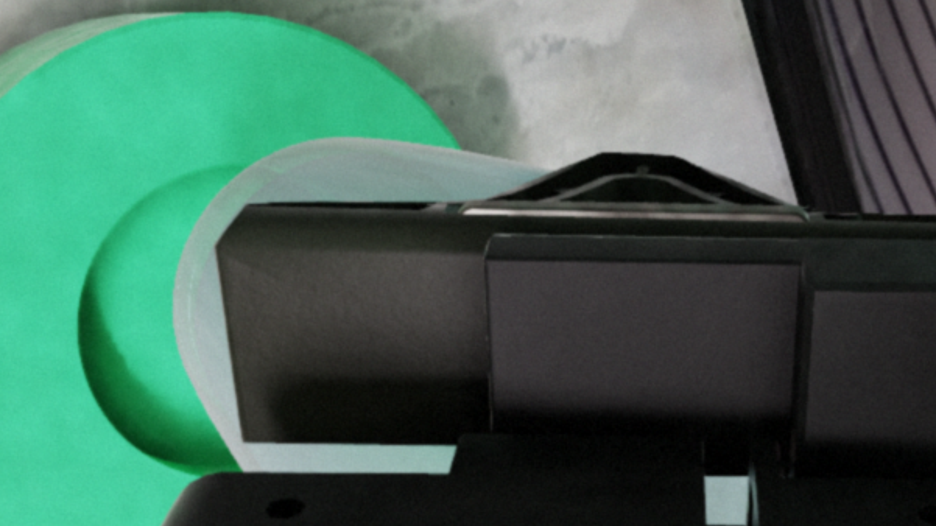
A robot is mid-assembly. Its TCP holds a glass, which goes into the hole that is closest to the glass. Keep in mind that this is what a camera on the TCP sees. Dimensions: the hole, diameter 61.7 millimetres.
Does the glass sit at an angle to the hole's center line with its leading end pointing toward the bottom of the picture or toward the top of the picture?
up
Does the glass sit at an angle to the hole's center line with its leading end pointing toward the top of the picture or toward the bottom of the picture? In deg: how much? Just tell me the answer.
up, 9°
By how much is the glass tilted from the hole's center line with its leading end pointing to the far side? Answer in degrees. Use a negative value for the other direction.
-5
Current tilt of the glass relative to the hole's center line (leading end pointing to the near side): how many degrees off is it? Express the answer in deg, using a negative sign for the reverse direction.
5
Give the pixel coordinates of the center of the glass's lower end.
(326, 290)
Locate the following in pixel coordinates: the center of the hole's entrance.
(244, 324)
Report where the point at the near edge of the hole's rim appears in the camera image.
(86, 272)
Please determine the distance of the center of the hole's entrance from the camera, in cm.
30.0 cm
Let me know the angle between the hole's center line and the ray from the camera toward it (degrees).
24°
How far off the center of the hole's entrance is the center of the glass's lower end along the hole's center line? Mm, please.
30.4 mm
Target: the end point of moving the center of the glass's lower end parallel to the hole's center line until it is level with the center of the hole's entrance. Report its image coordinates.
(258, 270)
